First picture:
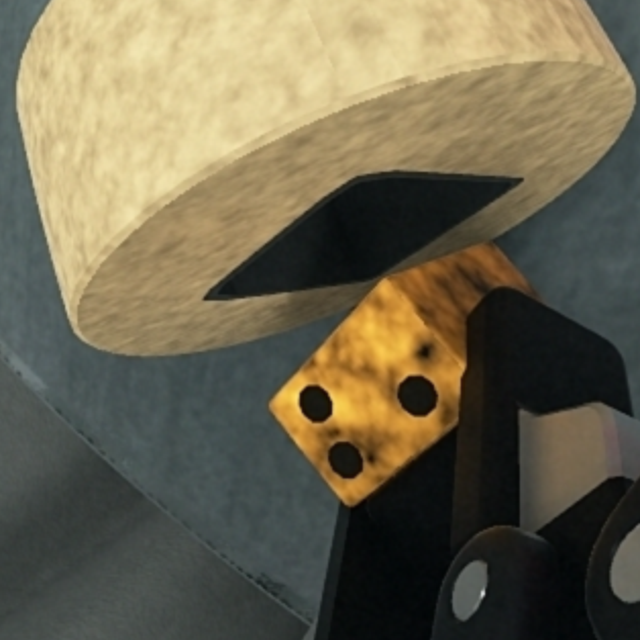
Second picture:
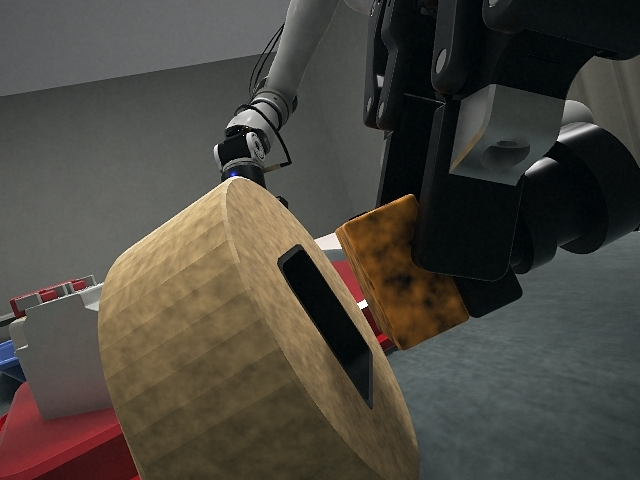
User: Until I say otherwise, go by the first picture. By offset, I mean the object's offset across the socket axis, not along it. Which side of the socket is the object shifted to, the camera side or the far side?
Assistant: The camera side, 1 mm.
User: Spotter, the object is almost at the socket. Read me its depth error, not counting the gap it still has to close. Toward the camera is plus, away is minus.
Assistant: +1 mm
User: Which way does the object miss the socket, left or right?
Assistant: left
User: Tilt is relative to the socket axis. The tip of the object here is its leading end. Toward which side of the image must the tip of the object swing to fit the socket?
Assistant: Right
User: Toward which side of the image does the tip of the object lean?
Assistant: Left
